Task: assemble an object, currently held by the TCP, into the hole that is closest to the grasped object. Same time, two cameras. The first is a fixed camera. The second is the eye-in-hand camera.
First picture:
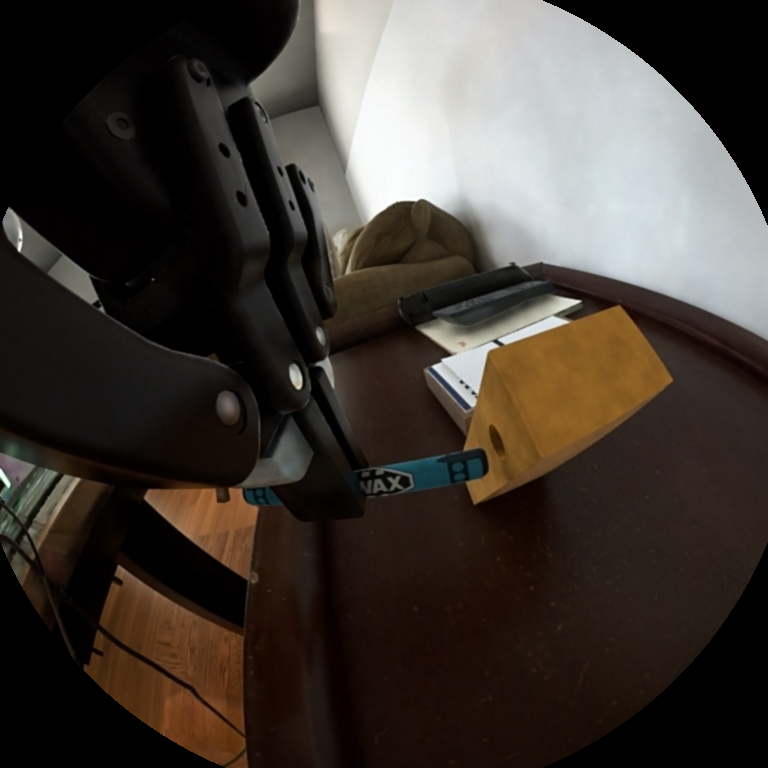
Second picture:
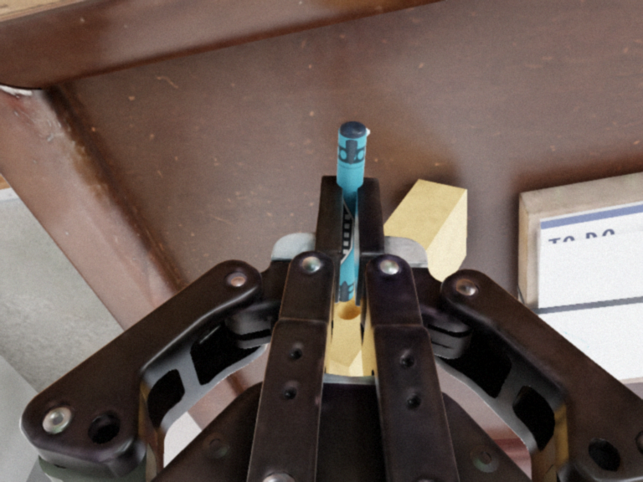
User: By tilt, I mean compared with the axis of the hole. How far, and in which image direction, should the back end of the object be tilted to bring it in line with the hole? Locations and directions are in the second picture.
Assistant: 10° to the left

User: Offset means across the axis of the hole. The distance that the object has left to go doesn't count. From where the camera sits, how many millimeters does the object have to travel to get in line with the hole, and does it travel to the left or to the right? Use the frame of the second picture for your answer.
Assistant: 1.0 mm, to the right

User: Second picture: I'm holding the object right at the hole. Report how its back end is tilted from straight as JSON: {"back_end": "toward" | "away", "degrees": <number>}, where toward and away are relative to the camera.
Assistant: {"back_end": "toward", "degrees": 3}

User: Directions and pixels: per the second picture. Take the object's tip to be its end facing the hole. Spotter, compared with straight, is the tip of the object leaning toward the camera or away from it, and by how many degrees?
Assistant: Away from the camera, 3°

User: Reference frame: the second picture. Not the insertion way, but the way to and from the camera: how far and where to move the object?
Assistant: 3.9 mm closer to the camera

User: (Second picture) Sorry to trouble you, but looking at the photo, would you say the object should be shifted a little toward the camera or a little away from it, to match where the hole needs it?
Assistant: toward
